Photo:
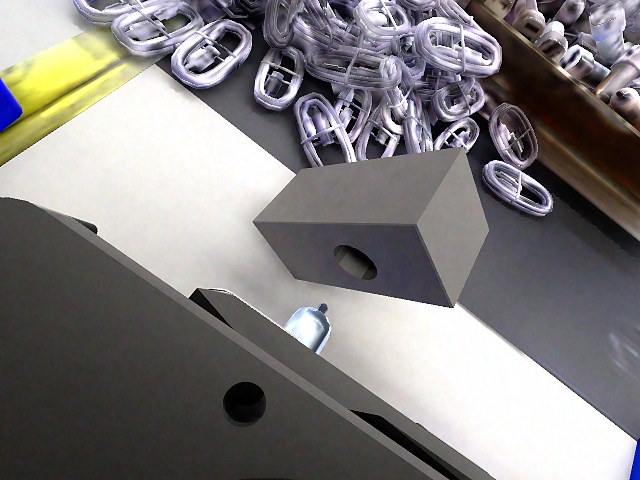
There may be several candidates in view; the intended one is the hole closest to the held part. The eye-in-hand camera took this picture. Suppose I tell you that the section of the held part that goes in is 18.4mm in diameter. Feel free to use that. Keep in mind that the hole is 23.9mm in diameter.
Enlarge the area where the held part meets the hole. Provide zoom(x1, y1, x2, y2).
zoom(270, 240, 400, 370)
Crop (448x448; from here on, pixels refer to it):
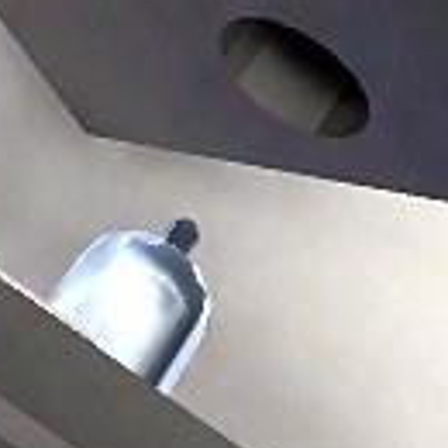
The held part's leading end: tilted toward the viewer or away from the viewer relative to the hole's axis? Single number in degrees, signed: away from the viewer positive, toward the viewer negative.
0.6
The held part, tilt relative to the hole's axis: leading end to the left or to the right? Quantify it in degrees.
Left, 0.7 degrees
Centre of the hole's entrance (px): (292, 79)
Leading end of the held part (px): (190, 222)
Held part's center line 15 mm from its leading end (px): (127, 316)
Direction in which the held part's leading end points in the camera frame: [0.52, -0.69, 0.50]
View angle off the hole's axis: 60.5 degrees
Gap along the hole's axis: 26.0 mm
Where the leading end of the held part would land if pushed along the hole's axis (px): (289, 77)
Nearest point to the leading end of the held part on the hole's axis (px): (193, 224)
